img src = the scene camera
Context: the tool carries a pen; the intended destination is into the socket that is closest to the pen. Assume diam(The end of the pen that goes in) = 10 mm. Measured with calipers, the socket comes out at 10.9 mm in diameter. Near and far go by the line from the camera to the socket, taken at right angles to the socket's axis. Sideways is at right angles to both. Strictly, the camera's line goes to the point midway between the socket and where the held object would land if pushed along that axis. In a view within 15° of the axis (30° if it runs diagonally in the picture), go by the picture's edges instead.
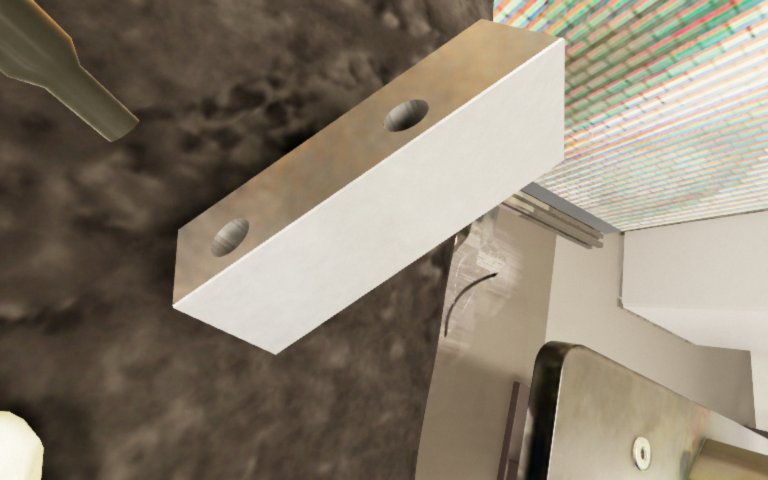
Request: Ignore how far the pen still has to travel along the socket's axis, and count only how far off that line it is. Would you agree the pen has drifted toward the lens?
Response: No
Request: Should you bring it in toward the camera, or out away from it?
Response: In toward the camera
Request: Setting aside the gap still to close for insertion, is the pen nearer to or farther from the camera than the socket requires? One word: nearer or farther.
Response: farther
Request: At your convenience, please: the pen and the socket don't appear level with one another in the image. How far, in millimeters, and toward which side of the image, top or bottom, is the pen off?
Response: Toward the top, 3.7 mm
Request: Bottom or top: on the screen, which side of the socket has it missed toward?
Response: top
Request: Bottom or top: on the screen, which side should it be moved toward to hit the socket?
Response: bottom
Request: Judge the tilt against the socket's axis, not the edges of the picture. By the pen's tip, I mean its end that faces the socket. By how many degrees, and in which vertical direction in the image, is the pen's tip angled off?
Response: 3° down
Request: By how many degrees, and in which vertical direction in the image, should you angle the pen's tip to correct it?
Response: 3° up
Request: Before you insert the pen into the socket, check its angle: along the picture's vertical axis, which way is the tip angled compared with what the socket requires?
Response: Down
